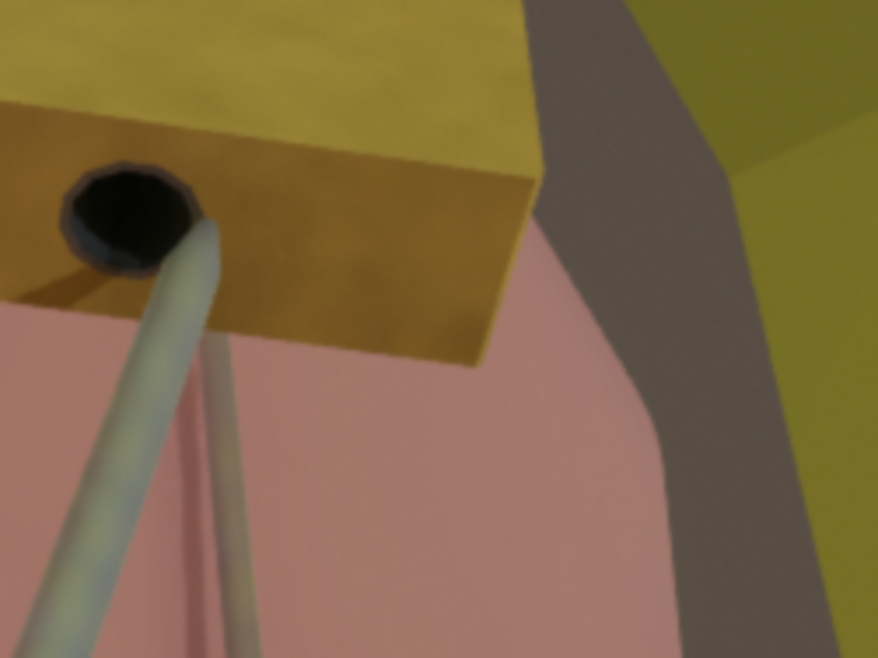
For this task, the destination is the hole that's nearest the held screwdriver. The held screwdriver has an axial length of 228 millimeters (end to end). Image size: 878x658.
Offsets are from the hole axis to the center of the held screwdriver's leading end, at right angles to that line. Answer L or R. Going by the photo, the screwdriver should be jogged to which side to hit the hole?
L

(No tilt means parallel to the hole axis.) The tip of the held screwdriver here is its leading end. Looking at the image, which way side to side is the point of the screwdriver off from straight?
Right

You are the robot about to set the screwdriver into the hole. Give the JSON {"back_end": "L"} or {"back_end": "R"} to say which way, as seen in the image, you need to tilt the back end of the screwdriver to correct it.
{"back_end": "R"}

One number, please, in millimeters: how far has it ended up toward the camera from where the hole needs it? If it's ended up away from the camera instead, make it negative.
+1.6 mm

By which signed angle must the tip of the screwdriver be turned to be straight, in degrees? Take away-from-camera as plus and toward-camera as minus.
-10.9°
